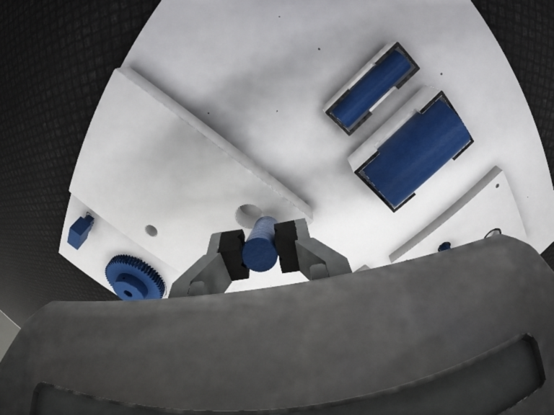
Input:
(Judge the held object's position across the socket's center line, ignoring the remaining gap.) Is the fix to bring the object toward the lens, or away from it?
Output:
Toward the lens, 1 mm.
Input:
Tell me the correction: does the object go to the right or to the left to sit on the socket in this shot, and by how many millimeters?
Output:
To the left, 12 millimeters
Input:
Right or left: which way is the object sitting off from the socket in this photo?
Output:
right
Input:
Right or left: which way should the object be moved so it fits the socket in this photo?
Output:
left
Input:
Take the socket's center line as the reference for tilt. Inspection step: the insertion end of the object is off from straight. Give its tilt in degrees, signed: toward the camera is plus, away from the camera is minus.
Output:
-23.1°
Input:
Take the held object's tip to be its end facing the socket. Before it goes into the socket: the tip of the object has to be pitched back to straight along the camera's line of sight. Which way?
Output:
Toward the lens
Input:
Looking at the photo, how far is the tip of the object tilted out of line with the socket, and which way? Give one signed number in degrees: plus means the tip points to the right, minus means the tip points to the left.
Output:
3.5°
